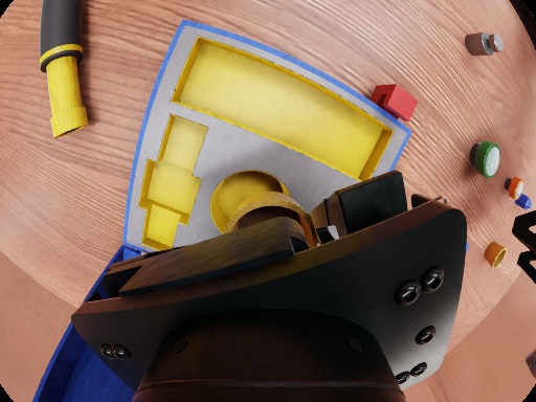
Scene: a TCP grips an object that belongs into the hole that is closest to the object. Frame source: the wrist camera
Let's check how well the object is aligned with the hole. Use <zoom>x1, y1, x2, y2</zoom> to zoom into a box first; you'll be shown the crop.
<zoom>200, 120, 390, 310</zoom>
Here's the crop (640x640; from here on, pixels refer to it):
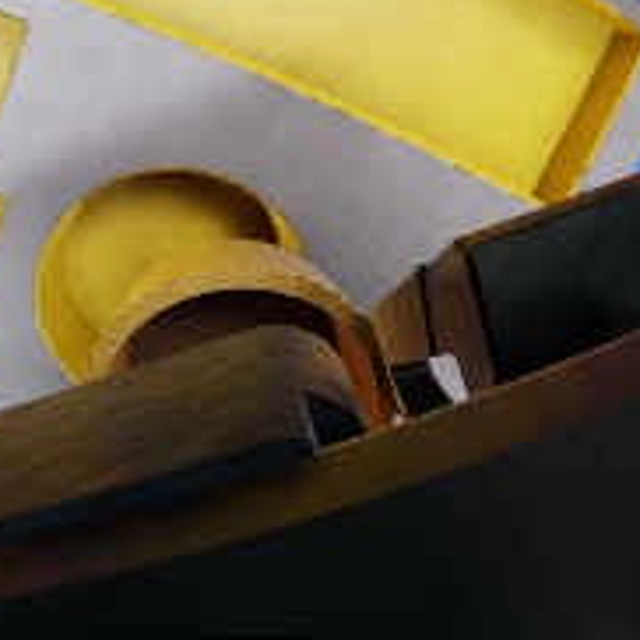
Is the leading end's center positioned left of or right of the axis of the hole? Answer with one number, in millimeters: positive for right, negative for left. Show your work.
Leading end at (232,352), hole at (172,304)
Gap along the axis ≈ 6.2 mm
Pushed straight in, it lands at (230,338)
Its miss has a component of 55.6 px right
Scale that way ≈ 4.68 px/mm
Offset = 55.6 / 4.68 = 11.9 mm
So: 11.9
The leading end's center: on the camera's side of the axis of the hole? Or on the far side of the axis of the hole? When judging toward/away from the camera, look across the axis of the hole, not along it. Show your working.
Leading end at (232,352), hole at (172,304)
Gap along the axis ≈ 6.2 mm
Pushed straight in, it lands at (230,338)
Its miss has a component of 38.1 px away from the camera
Scale that way ≈ 4.15 px/mm
Offset = 38.1 / 4.15 = 9.2 mm
So: Far side
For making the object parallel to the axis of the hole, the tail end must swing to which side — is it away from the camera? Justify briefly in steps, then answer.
Leading end at (232,352)
10 mm back along its center line: (235,375)
If it were straight, that would be at (236,378)
The difference has a component of 2.2 px towards the camera
At about 4.29 px/mm, that's 2.2 / 4.29 = 0.5 mm
Its tail end leans asin(0.5 / 10) = 3° that way, so its leading end points away from the camera
So: Yes
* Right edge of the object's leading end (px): (351,344)
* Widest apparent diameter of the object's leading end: 238 px
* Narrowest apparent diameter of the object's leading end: 212 px
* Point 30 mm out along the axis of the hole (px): (172,380)
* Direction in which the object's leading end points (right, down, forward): [-0.04, -0.36, 0.93]
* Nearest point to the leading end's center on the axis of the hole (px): (172,317)
